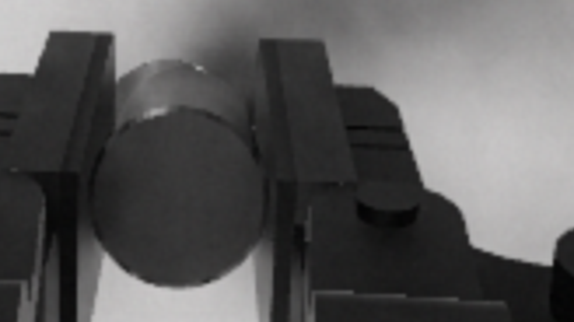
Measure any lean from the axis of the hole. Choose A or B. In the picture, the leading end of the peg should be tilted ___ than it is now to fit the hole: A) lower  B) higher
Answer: B

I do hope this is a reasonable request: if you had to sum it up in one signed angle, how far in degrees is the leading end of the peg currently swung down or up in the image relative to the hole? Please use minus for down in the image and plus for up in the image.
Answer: -4.6°

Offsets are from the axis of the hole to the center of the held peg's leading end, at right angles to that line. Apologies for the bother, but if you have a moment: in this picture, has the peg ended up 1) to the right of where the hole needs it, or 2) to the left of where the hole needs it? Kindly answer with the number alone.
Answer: 1

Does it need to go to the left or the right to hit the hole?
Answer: left
